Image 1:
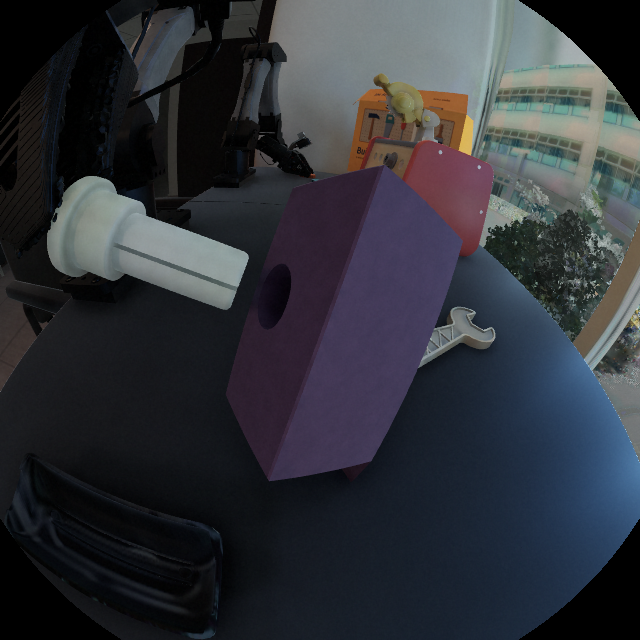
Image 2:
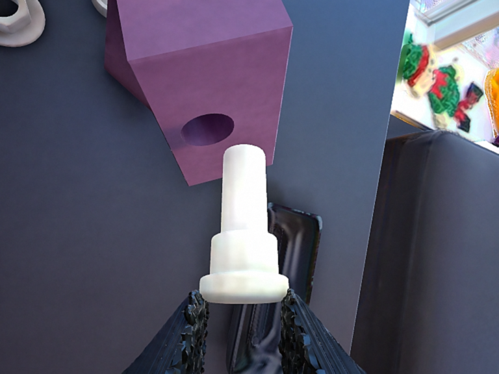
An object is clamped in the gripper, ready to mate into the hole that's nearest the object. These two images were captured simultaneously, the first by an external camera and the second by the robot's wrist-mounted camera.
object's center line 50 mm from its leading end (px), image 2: (244, 298)
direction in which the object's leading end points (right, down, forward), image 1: [0.88, 0.32, 0.36]
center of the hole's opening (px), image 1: (272, 296)
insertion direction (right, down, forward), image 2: [-0.28, -0.89, 0.37]
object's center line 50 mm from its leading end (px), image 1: (77, 223)
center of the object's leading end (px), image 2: (244, 154)
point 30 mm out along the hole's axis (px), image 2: (227, 200)

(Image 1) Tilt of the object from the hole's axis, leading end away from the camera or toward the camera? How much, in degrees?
toward, 15°

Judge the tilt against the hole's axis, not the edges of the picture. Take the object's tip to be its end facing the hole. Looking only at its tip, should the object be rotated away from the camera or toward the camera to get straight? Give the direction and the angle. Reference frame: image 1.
Away from the camera, 15°
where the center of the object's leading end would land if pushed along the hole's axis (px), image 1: (289, 296)

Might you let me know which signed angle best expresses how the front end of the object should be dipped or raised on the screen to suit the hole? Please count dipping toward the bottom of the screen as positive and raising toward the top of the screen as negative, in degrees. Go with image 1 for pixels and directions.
-5°

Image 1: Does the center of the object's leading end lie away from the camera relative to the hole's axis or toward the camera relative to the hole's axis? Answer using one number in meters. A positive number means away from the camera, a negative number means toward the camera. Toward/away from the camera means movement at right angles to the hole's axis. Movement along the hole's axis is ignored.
-0.011
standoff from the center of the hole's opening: 0.015 m
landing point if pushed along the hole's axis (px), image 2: (233, 121)
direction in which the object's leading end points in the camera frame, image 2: [-0.01, -0.90, 0.43]
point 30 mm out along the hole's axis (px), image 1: (177, 269)
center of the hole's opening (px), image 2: (208, 130)
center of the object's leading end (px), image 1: (239, 282)

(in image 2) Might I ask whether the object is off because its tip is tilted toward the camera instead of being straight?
No
